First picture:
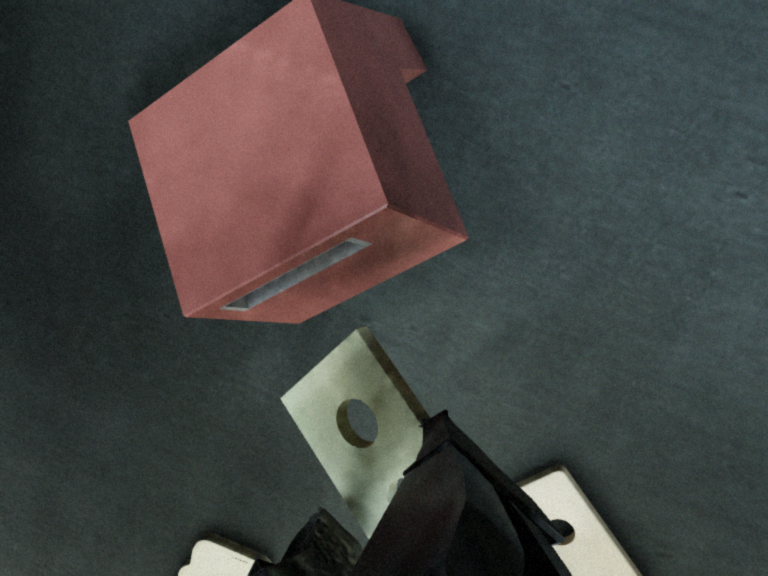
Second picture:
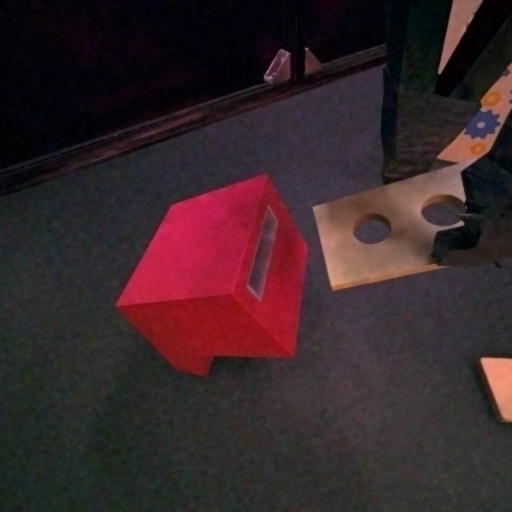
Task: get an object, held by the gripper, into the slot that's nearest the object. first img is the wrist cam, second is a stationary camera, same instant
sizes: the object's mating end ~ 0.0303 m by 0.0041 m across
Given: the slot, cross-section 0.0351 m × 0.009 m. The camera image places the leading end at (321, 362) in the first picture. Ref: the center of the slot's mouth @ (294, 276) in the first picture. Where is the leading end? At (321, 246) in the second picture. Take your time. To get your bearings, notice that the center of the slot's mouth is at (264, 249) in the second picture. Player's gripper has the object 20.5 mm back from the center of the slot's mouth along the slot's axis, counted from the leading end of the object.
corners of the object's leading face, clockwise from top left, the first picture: (279, 398), (355, 328), (366, 324), (291, 393)
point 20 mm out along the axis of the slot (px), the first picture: (321, 358)
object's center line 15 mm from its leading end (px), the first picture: (358, 419)
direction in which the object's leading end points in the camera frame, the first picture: [-0.56, -0.80, 0.22]
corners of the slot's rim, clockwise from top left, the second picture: (267, 207), (277, 223), (261, 298), (248, 283)
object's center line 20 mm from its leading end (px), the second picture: (386, 229)
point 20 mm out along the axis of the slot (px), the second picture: (318, 239)
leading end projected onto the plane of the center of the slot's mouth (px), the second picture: (266, 255)
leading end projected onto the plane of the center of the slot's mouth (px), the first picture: (293, 280)
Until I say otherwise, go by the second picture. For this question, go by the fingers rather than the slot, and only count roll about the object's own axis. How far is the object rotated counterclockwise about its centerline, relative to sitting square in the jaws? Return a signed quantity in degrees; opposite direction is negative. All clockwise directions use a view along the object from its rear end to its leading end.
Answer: 13.4
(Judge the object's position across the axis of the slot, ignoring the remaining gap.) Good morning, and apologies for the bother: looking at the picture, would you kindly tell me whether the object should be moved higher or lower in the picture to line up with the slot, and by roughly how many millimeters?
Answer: Higher, by 2.3 mm
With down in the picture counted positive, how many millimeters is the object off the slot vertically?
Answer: 2.3 mm
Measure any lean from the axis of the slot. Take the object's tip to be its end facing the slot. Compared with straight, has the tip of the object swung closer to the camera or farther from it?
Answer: closer
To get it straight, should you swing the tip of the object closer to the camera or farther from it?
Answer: farther
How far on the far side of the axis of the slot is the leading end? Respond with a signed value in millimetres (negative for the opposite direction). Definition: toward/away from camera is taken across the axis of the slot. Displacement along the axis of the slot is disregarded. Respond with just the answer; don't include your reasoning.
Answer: 0.4
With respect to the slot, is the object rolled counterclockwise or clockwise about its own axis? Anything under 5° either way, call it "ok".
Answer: counterclockwise
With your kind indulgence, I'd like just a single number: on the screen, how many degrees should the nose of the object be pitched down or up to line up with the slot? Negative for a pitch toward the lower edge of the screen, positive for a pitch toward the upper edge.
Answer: +4.4°
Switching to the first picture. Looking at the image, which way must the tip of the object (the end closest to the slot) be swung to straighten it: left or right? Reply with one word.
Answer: right
